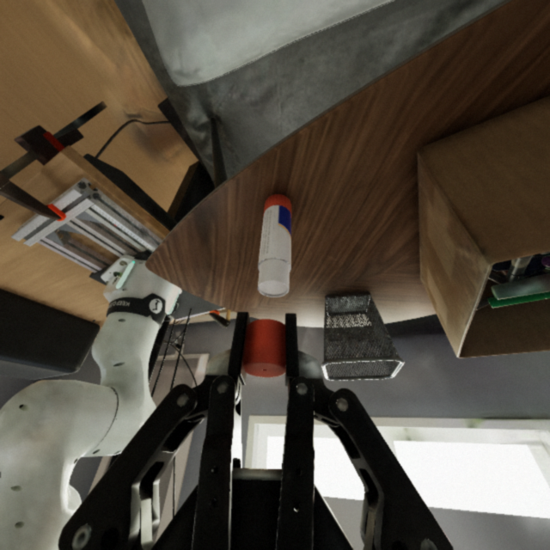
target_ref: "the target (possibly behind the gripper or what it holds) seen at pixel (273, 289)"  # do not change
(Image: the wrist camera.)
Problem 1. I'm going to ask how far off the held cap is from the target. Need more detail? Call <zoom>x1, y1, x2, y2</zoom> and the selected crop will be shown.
<zoom>190, 250, 350, 410</zoom>
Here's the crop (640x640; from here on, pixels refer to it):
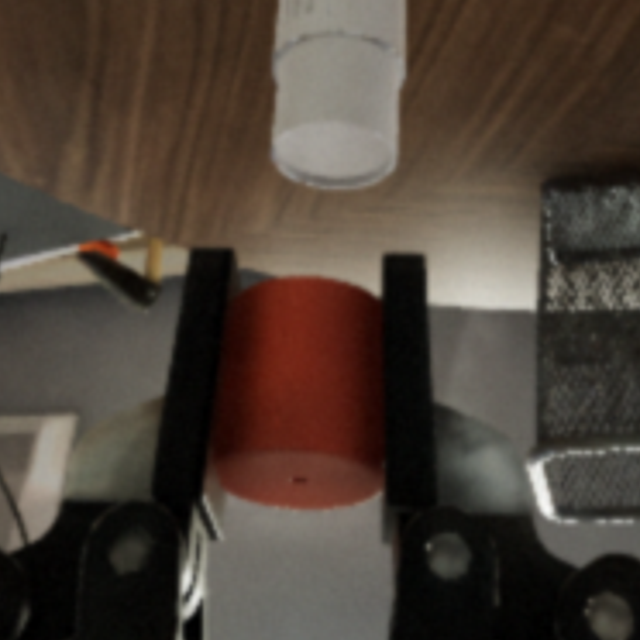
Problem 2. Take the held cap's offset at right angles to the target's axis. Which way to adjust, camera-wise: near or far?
Near.
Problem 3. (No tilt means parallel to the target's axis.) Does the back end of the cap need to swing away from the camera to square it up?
Yes
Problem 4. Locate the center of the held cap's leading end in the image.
(310, 318)
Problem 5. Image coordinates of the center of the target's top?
(333, 157)
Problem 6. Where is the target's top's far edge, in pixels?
(331, 189)
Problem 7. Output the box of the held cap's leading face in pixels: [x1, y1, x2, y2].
[228, 274, 391, 356]
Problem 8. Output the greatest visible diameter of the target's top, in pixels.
127
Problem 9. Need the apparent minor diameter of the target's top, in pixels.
66
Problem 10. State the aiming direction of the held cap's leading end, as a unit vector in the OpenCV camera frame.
[0.04, -0.73, 0.68]
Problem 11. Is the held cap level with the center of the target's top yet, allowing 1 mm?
no
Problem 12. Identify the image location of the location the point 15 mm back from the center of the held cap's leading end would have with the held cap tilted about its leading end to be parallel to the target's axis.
(304, 411)
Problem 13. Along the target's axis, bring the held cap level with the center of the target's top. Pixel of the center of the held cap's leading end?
(320, 162)
